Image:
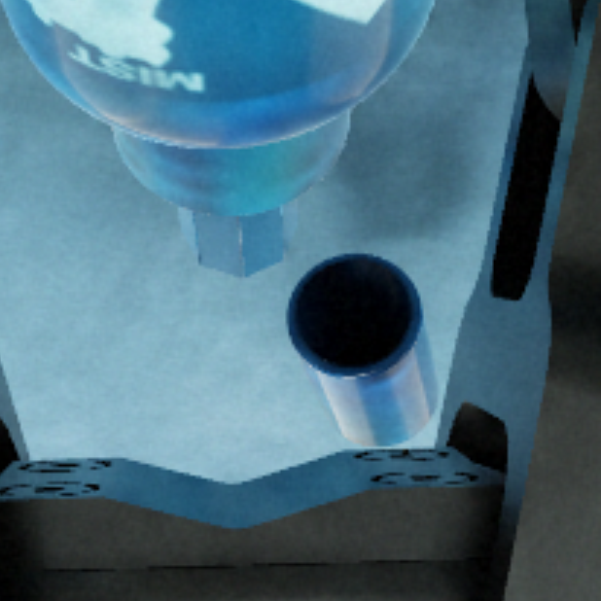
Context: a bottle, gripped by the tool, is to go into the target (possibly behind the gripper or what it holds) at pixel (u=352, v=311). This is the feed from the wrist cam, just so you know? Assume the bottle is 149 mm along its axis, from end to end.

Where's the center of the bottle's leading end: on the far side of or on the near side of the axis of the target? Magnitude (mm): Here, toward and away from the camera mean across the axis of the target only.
Near side, 1 mm
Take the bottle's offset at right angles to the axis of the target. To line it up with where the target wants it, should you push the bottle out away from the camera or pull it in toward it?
Push out
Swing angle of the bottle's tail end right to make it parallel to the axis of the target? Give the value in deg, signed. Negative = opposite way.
-9
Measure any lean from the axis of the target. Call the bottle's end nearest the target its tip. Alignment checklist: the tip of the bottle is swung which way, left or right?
left
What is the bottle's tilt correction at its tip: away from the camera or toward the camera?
The tip needs 3° toward the camera.
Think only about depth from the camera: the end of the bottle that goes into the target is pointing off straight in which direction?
Away from the camera
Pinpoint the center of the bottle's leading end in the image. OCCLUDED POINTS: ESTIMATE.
[239, 225]
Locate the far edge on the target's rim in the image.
[333, 263]
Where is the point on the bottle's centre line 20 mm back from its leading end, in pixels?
[231, 134]
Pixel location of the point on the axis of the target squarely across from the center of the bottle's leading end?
[312, 192]
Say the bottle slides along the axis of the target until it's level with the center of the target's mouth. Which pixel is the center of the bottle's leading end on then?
[287, 340]
